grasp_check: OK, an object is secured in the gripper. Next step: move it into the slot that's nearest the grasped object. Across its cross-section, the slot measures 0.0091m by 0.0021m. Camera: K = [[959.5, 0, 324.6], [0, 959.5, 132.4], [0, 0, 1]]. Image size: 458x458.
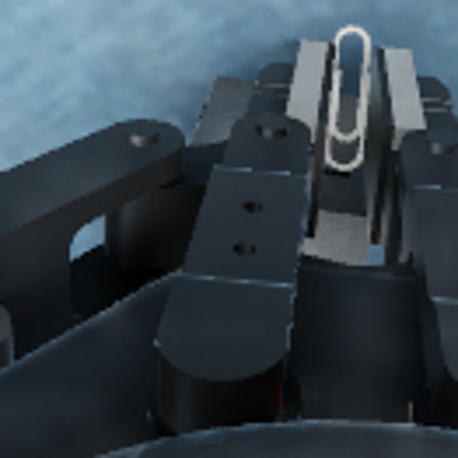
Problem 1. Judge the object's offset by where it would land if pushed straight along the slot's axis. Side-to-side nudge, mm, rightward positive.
-3 mm

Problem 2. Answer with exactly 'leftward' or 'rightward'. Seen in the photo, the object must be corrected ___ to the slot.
leftward

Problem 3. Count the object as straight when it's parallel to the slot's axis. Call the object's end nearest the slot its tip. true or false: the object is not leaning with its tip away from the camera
true

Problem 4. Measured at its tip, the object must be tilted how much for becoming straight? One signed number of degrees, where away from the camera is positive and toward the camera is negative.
+19°

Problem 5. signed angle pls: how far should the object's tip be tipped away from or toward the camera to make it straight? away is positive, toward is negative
+19°

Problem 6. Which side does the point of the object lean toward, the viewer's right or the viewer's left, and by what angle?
The viewer's right, 4°
